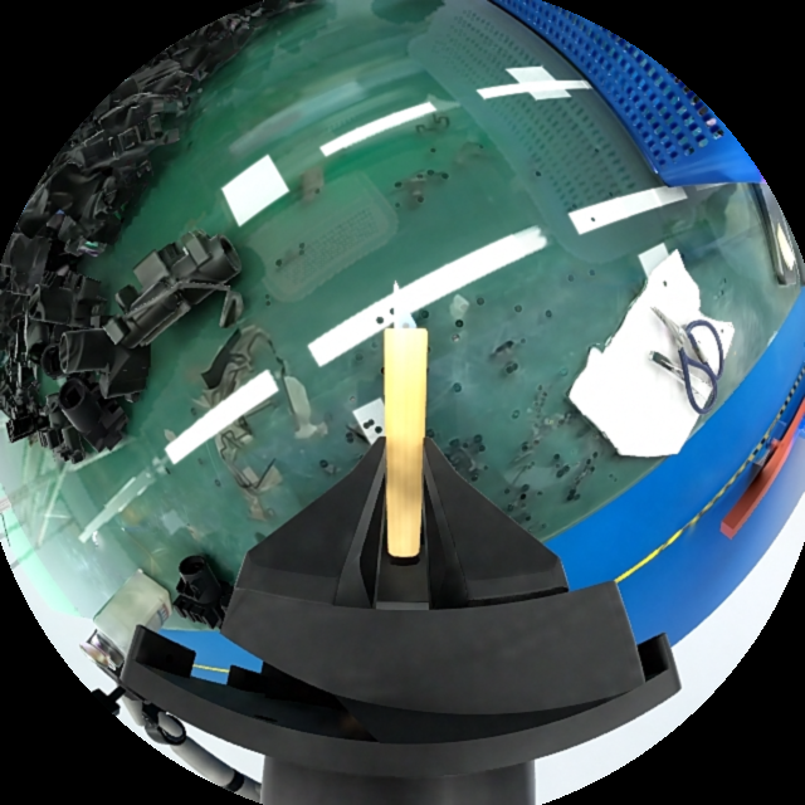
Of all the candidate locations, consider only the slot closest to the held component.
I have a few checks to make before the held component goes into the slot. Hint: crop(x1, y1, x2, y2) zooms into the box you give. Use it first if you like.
crop(340, 440, 480, 580)
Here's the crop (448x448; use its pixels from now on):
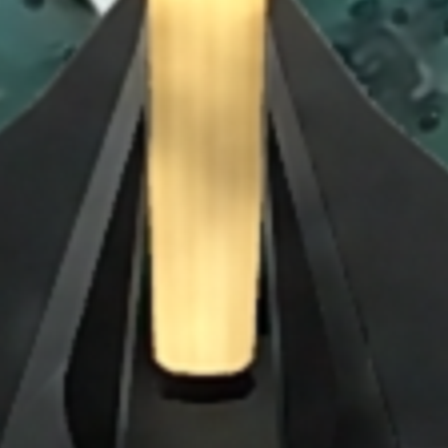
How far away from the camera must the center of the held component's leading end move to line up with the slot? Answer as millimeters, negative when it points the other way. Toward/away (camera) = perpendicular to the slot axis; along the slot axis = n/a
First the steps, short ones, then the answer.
Leading end at [203, 363], slot at [204, 383]
Gap along the axis ≈ 2.6 mm
Pushed straight in, it lands at [204, 371]
Its miss has a component of 12.4 px away from the camera
Scale that way ≈ 5.53 px/mm
Offset = 12.4 / 5.53 = 2.2 mm
=> -2.2
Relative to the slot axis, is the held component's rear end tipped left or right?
right
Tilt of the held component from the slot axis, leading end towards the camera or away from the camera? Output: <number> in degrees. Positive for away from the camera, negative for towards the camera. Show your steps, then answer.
If it were straight, the held component would be seen about 29° from end-on
It's seen about 45° from end-on
Its rear end leans 45 - 29 = 16° away from the camera, so its leading end points towards the camera
=> -16
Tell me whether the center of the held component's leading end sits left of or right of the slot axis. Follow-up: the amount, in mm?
0.1 mm right
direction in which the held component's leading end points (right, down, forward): [-0.01, 0.96, 0.26]
